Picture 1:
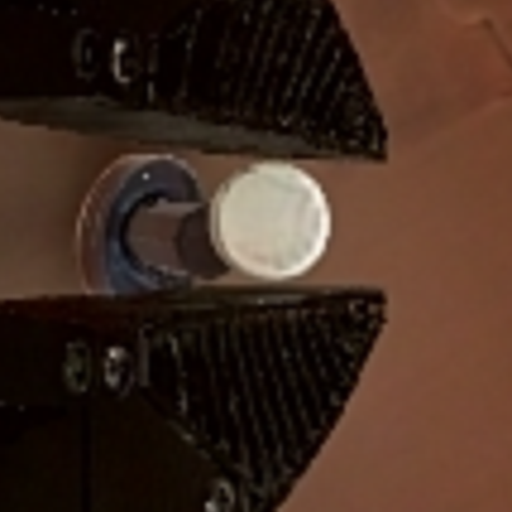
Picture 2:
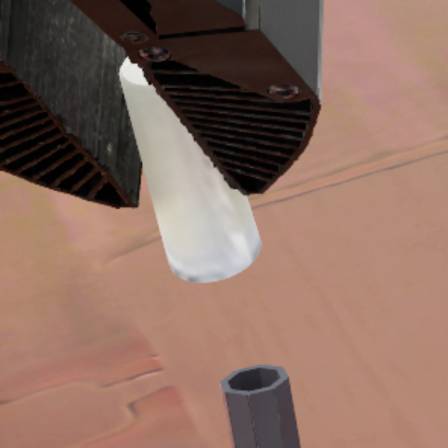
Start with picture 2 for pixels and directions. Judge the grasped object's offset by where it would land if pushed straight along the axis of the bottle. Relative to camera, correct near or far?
Near
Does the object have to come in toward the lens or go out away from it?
in
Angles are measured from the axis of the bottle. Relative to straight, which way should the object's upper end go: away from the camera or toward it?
Its upper end should go away from the camera.
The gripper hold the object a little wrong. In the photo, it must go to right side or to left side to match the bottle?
Right side
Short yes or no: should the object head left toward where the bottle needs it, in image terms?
No
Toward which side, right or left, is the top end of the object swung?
left
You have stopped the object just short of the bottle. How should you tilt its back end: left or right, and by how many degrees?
Right, 5.1°
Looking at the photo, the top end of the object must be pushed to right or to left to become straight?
right
